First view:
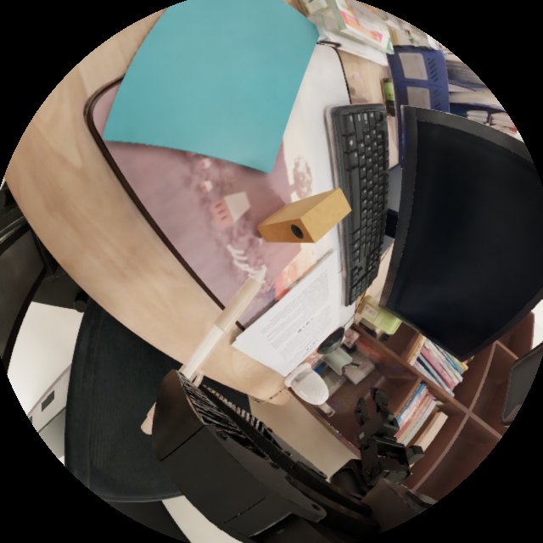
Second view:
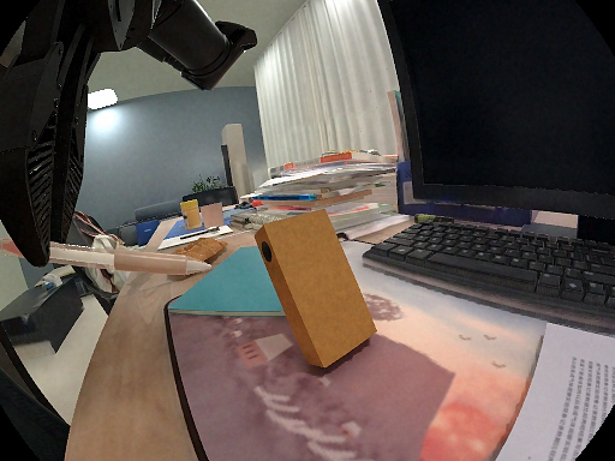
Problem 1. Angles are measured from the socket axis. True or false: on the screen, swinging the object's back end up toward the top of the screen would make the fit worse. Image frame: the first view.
False
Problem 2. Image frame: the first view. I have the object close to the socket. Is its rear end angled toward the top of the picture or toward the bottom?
Bottom
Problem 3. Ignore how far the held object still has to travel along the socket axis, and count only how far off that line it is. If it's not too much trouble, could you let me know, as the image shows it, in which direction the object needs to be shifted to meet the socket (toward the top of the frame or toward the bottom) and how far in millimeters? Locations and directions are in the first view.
Toward the top of the frame, 5 mm
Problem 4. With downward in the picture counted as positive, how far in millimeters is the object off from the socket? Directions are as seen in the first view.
+5 mm
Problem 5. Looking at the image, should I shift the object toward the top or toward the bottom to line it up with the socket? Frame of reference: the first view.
Shift it toward the top of the image.
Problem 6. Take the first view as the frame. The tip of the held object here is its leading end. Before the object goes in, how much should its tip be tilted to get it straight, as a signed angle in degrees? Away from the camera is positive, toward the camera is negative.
-16°
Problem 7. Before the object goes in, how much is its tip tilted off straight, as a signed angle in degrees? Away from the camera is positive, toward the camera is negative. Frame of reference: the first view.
+16°
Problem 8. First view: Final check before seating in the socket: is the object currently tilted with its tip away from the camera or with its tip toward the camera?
It is tilted with its tip 16° away from the camera.
